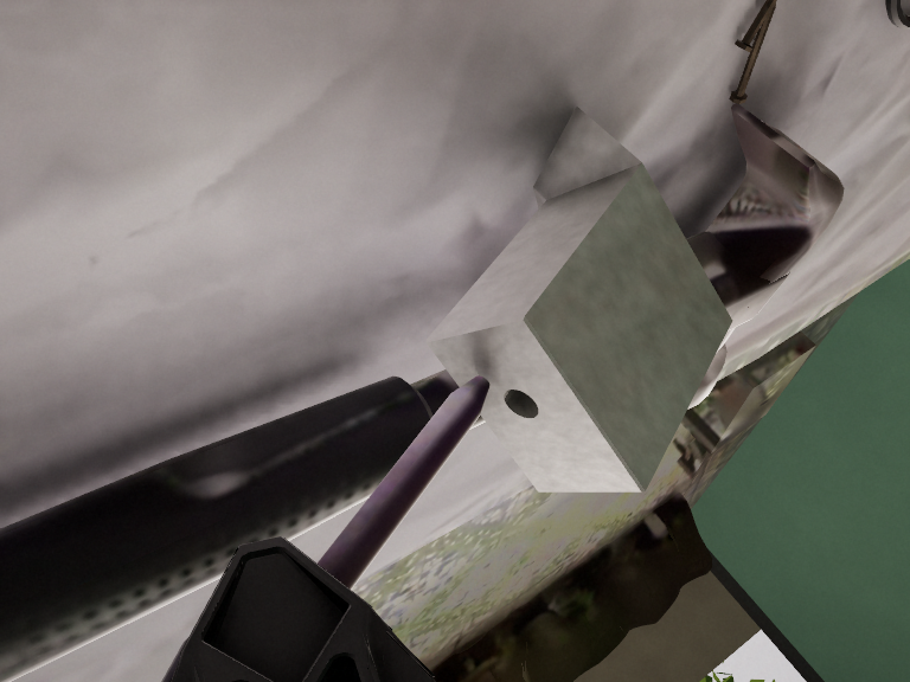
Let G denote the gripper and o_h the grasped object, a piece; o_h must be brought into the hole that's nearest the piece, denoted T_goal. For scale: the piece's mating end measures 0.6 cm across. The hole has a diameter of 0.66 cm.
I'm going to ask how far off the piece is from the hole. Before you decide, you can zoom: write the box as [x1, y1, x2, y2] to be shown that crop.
[340, 310, 560, 530]
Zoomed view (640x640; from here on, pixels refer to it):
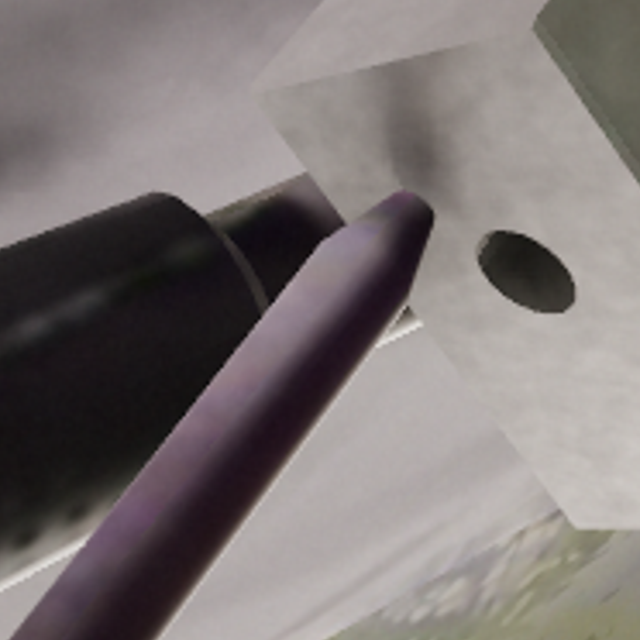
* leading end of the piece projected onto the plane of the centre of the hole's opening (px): (423,195)
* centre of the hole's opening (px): (525,272)
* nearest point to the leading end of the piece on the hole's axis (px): (515,287)
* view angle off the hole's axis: 56°
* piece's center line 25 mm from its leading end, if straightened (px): (169,530)
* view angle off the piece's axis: 56°
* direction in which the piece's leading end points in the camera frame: [0.52, -0.63, 0.58]
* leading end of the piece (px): (413,209)
